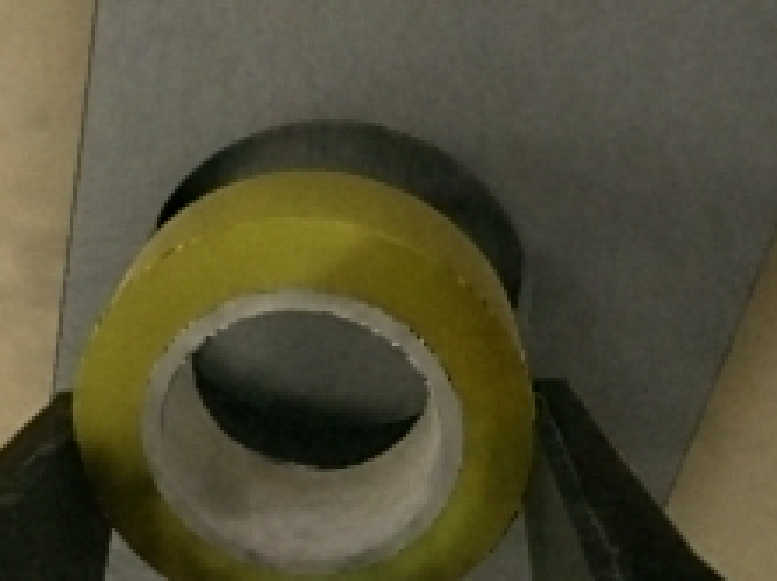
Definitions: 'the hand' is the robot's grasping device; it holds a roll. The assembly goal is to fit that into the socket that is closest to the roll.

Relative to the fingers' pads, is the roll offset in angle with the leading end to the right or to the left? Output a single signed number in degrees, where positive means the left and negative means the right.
0.1
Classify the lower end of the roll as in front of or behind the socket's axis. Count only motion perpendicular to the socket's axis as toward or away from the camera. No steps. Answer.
in front
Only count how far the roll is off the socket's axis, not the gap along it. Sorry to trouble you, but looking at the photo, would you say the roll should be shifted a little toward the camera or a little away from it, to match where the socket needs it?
away
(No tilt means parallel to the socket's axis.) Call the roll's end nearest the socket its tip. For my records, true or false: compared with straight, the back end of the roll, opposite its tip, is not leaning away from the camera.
True
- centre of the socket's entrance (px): (331, 306)
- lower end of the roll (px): (312, 365)
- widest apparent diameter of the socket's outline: 392 px
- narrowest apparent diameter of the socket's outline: 347 px
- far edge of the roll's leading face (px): (292, 537)
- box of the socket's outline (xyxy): [139, 120, 531, 468]
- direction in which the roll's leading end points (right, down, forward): [0.10, -0.33, 0.94]
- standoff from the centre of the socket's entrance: 19.4 mm
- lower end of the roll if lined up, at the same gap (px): (324, 382)
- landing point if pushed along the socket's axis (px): (321, 291)
